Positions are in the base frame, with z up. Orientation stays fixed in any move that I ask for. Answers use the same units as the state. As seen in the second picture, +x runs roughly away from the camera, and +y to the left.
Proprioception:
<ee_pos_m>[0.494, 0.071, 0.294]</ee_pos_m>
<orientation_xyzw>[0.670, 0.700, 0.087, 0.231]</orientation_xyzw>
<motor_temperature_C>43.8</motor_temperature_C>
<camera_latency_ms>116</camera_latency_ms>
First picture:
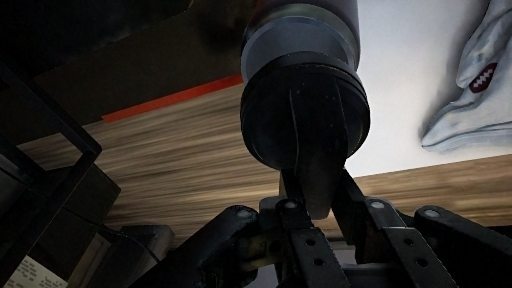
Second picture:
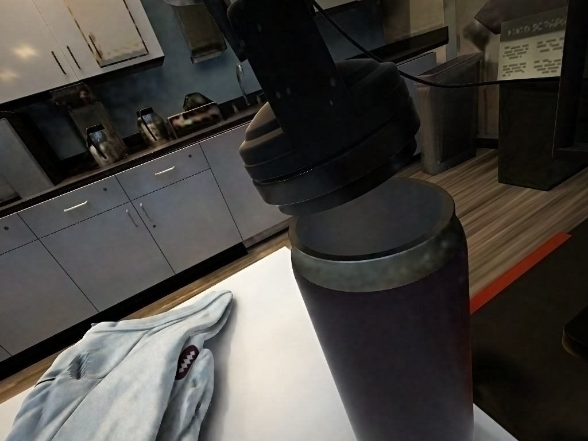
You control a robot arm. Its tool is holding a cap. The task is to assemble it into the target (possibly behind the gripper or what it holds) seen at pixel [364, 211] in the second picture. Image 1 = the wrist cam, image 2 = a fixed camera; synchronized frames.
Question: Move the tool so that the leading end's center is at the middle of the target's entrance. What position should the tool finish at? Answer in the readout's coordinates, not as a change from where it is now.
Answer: [0.488, 0.065, 0.274]
